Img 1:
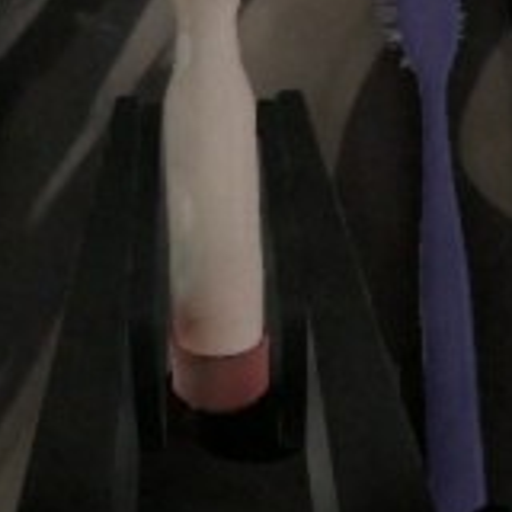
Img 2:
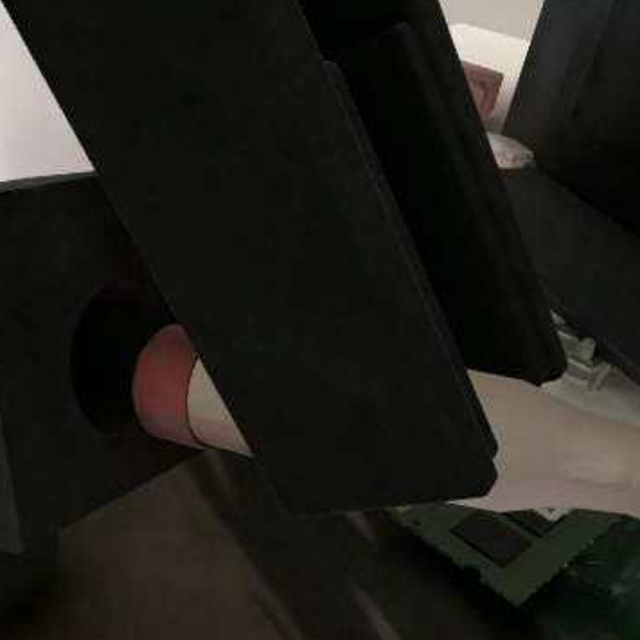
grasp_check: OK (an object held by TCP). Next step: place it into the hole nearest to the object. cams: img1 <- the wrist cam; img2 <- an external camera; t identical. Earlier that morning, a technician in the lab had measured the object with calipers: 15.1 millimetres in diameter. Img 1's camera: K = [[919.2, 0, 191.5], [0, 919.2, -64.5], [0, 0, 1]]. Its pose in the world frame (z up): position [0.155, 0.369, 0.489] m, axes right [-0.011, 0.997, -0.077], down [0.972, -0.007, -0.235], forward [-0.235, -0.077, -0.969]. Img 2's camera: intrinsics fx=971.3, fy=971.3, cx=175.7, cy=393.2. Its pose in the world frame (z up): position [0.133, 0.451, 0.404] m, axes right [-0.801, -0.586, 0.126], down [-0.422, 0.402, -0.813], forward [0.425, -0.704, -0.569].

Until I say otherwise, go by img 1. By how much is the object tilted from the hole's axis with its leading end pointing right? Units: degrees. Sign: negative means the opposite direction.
1

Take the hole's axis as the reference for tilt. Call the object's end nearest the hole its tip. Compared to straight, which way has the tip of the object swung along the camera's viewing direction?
Toward the camera

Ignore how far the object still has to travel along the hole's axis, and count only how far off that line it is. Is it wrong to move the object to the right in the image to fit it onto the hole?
No

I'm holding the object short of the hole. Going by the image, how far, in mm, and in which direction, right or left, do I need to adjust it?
5 mm, right

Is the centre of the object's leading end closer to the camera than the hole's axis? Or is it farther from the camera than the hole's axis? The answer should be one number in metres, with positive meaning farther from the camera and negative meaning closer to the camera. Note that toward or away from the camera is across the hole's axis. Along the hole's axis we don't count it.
0.005

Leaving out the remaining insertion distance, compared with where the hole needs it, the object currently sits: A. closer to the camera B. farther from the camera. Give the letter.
B

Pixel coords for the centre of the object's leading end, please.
[220, 390]

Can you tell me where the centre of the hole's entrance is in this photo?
[251, 416]

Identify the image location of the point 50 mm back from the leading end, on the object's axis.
[208, 71]

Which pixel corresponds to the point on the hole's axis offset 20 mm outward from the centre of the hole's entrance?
[250, 293]

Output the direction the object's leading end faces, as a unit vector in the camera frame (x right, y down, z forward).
[0.04, 1.00, 0.05]

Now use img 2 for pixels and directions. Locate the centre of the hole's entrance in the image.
[125, 360]

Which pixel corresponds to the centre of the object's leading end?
[159, 379]

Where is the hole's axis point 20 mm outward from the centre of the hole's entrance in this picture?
[258, 368]

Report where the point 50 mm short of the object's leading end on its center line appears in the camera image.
[556, 454]

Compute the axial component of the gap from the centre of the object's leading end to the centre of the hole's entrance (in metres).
0.001 m

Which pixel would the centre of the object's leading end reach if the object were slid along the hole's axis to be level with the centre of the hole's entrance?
[155, 378]

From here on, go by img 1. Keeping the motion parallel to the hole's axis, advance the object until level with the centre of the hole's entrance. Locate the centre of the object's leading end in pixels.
[220, 394]
